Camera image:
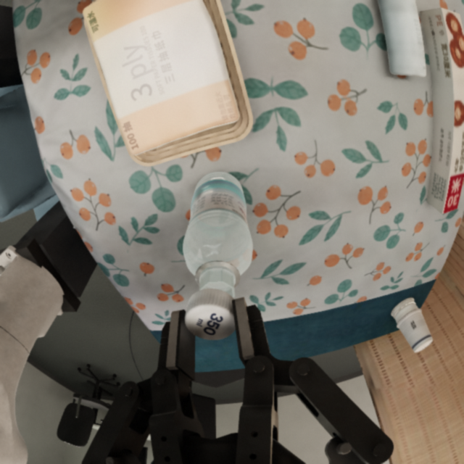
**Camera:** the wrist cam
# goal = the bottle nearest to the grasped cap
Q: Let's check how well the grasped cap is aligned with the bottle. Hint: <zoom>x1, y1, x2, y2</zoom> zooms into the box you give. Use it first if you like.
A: <zoom>150, 240, 260, 350</zoom>
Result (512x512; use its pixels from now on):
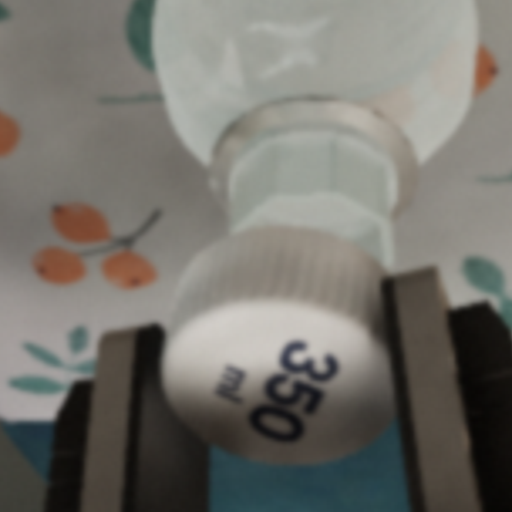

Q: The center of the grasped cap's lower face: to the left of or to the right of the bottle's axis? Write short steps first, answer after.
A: Leading end at (289, 313), bottle at (312, 248)
Gap along the axis ≈ 17.0 mm
Pushed straight on, it lands at (292, 217)
Its miss has a component of 21.4 px to the left
Scale that way ≈ 7.03 px/mm
Offset = 21.4 / 7.03 = 3.0 mm
Answer: left

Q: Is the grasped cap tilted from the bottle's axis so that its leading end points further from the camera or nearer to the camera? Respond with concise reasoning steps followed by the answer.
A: If it were straight, the grasped cap would be seen about 52° from end-on
It's seen about 43° from end-on
Its tail end leans 52 - 43 = 9° nearer to the camera, so its leading end points further from the camera
Answer: further

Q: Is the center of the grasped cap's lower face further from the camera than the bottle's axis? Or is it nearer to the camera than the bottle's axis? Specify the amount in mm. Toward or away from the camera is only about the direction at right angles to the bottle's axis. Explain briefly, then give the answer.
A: Leading end at (289, 313), bottle at (312, 248)
Gap along the axis ≈ 17.0 mm
Pushed straight on, it lands at (292, 217)
Its miss has a component of 30.1 px nearer to the camera
Scale that way ≈ 4.63 px/mm
Offset = 30.1 / 4.63 = 6.5 mm
Answer: nearer, 6.5 mm

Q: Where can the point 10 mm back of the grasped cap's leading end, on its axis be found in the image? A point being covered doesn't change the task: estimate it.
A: (283, 367)

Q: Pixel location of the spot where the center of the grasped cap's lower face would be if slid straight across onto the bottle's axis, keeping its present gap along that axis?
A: (312, 342)

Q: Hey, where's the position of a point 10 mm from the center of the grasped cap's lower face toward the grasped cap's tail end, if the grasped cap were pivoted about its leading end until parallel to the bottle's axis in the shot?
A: (288, 376)

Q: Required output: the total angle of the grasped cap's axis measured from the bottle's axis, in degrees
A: 10 deg
